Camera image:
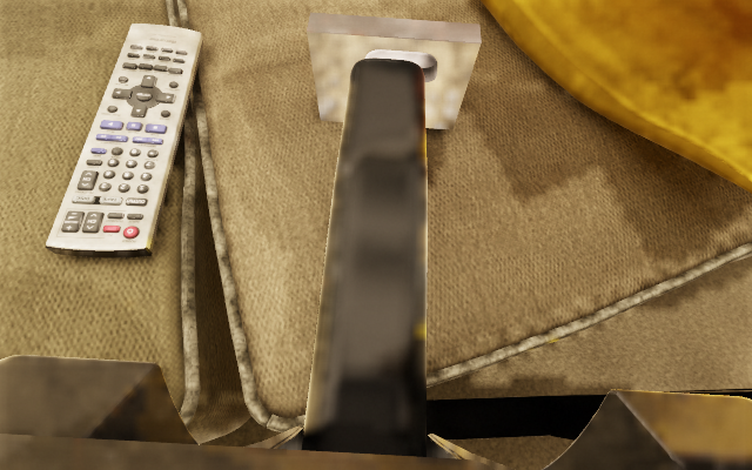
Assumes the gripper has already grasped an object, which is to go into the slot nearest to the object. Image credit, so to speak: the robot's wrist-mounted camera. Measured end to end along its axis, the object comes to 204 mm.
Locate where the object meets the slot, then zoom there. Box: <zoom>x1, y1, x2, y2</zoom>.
<zoom>220, 0, 560, 340</zoom>
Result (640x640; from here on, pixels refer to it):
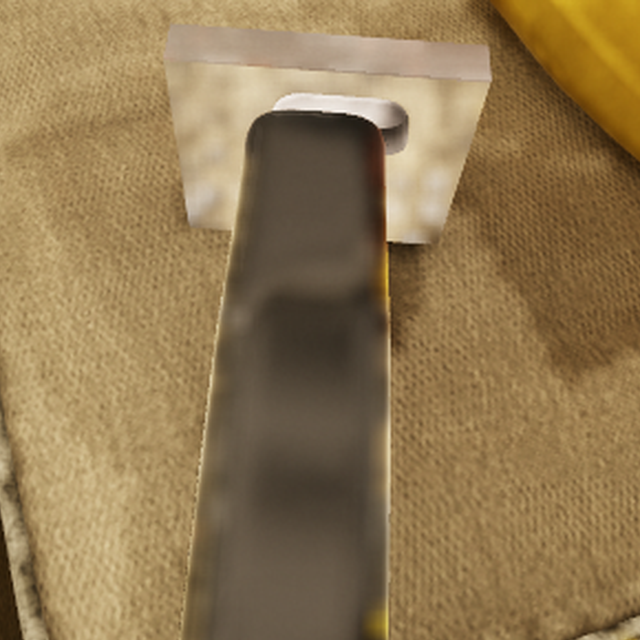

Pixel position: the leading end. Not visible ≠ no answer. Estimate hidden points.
[316, 130]

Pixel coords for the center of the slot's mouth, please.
[339, 127]

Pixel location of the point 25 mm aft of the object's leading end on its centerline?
[312, 195]

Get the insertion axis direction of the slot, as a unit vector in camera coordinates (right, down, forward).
[0.06, -0.91, 0.42]

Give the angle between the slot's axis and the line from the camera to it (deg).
40

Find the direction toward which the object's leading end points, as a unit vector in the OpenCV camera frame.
[0.06, -0.93, 0.35]

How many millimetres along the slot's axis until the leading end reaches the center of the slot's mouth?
5 mm

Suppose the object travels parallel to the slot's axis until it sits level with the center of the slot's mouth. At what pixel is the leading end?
[317, 117]

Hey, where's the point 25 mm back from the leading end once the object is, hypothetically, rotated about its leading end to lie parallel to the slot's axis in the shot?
[312, 191]

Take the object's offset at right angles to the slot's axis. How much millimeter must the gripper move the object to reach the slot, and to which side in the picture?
7 mm to the right

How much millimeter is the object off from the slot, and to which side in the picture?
7 mm to the left

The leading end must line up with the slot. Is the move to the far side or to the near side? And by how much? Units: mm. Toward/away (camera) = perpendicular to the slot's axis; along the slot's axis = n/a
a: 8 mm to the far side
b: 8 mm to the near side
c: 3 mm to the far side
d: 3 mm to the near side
c

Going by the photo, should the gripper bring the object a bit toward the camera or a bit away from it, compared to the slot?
A bit away from the camera, 3 mm.

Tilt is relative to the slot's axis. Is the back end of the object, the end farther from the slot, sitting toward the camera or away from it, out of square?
Away from it

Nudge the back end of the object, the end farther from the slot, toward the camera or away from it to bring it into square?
Toward the camera
